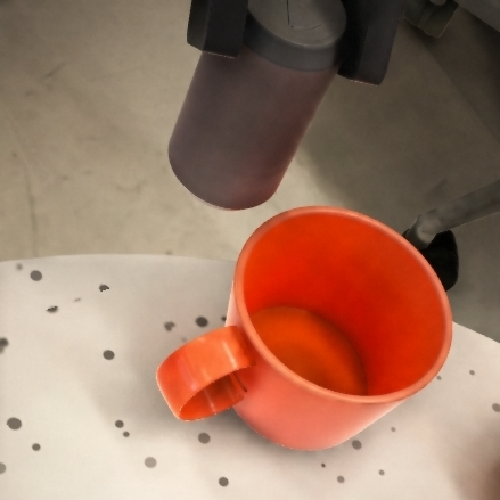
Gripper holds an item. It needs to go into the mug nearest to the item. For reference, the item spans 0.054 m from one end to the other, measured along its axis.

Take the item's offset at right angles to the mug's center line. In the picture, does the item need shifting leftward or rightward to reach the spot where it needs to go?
It needs shifting rightward.

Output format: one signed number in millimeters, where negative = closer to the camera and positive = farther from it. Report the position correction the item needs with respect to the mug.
-6.7

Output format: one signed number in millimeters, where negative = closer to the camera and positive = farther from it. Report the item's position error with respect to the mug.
6.7
